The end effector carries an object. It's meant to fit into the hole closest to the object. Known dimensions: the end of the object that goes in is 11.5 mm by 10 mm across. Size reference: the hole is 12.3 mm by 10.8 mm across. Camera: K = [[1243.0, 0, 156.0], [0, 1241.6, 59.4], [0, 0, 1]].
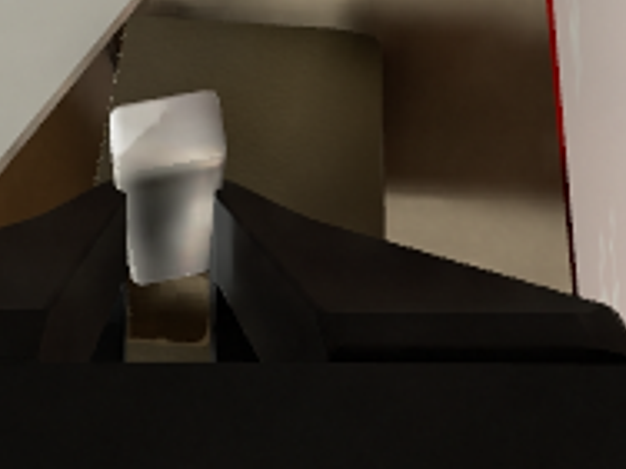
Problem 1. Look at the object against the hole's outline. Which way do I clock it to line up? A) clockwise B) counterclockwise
A
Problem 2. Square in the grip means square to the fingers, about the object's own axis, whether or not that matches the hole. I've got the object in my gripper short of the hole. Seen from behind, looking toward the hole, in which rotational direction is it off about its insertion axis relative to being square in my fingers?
Counter-clockwise
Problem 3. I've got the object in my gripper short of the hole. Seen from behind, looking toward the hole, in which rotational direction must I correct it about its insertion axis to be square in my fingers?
Clockwise
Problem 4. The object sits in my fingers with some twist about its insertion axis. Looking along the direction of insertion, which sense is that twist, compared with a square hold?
Counterclockwise
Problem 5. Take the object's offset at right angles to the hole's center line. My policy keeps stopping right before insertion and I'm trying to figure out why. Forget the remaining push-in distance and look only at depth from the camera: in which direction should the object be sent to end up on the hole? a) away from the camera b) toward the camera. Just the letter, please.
a
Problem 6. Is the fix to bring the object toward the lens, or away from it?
Away from the lens, 3.3 mm.
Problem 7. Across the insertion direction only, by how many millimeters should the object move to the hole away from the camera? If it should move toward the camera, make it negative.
+3.3 mm
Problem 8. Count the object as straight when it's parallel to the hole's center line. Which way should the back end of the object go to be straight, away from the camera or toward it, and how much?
Away from the camera, 7 degrees.
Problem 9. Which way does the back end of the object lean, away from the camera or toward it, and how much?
Toward the camera, 7 degrees.
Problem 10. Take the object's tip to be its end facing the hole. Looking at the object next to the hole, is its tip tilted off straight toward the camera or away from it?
Its tip is tilted off away from the camera.
